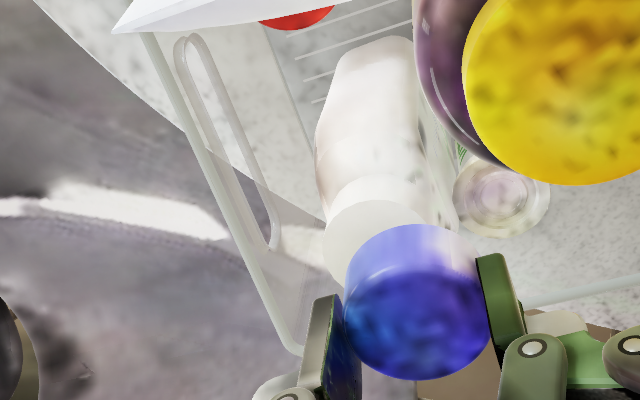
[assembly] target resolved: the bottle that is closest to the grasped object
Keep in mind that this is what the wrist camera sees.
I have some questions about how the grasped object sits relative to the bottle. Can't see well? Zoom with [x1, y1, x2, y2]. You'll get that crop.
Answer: [270, 40, 610, 380]
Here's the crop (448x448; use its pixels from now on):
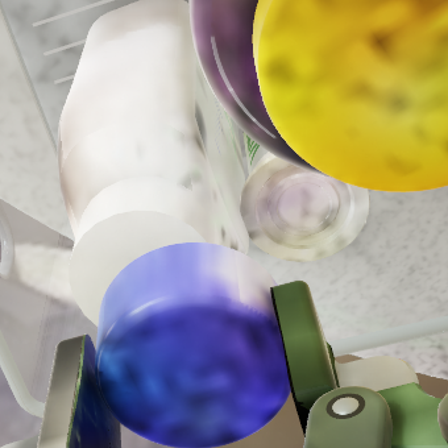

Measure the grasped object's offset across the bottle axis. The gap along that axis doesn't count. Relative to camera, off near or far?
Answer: Near

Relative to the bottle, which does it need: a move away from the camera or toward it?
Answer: away

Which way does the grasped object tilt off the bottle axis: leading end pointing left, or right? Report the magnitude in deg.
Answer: 2° left

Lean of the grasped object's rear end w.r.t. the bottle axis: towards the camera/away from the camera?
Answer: away

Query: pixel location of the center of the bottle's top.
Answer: (143, 279)

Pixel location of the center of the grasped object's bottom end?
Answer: (191, 321)

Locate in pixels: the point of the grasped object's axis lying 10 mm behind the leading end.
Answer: (194, 354)

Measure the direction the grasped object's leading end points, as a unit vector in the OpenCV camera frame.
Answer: [0.06, -0.55, 0.83]

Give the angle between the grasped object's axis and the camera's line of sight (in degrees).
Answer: 40

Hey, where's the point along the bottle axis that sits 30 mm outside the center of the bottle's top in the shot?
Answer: (139, 355)

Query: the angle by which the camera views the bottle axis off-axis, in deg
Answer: 32

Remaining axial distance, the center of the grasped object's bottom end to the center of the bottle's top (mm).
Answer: 29.4 mm

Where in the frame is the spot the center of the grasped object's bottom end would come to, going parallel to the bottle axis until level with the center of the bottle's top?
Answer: (190, 248)
